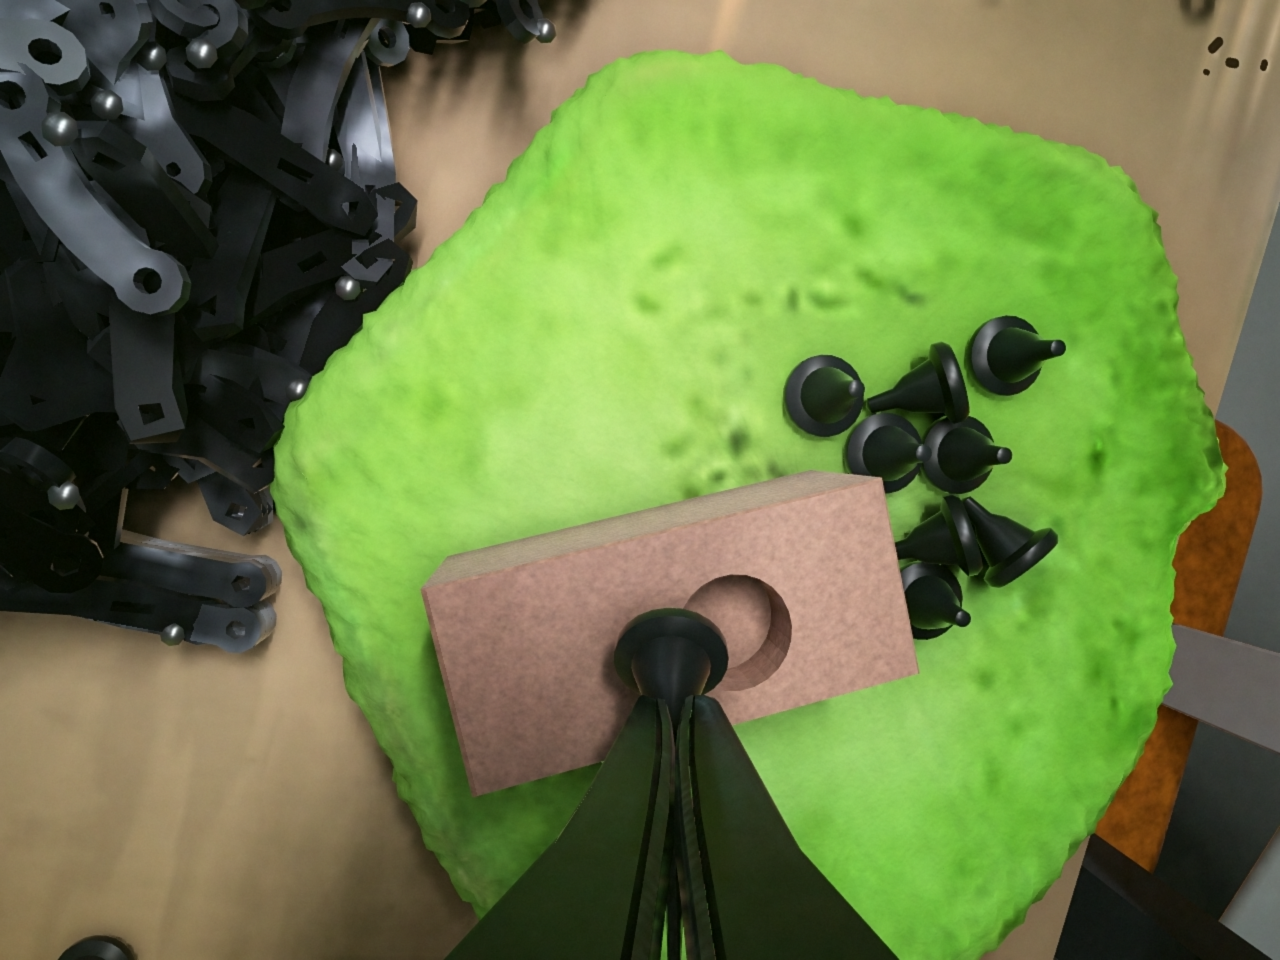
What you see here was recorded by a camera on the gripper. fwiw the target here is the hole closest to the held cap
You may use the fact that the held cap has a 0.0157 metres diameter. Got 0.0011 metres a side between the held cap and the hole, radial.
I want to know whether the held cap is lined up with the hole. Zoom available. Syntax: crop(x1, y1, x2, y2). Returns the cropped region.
crop(400, 390, 890, 880)
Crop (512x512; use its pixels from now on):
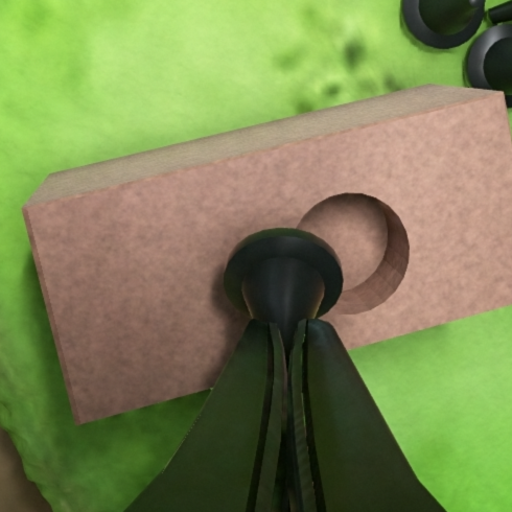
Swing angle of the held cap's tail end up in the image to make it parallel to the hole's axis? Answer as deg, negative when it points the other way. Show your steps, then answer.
Leading end at (283, 268)
10 mm back along its center line: (283, 324)
If it were straight, that would be at (297, 291)
The difference has a component of 35.4 px down in the image
At about 8.04 px/mm, that's 35.4 / 8.04 = 4.4 mm
Its tail end leans asin(4.4 / 10) = 26° that way, so its leading end points up in the image
Final answer: 26
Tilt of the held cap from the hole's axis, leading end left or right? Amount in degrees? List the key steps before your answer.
Leading end at (283, 268)
10 mm back along its center line: (283, 324)
If it were straight, that would be at (297, 291)
The difference has a component of 12.7 px left
At about 8.06 px/mm, that's 12.7 / 8.06 = 1.6 mm
Its tail end leans asin(1.6 / 10) = 9° that way, so its leading end points right
Final answer: Right, 9 degrees
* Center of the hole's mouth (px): (349, 253)
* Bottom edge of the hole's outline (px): (349, 315)
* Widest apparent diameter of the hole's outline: 125 px
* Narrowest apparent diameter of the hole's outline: 118 px
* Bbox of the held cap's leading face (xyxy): [224, 222, 342, 311]
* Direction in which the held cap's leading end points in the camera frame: [0.04, -0.49, 0.87]
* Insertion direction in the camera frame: [-0.13, -0.05, 0.99]
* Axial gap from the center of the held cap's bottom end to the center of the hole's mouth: 6.7 mm
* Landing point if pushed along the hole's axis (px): (274, 255)
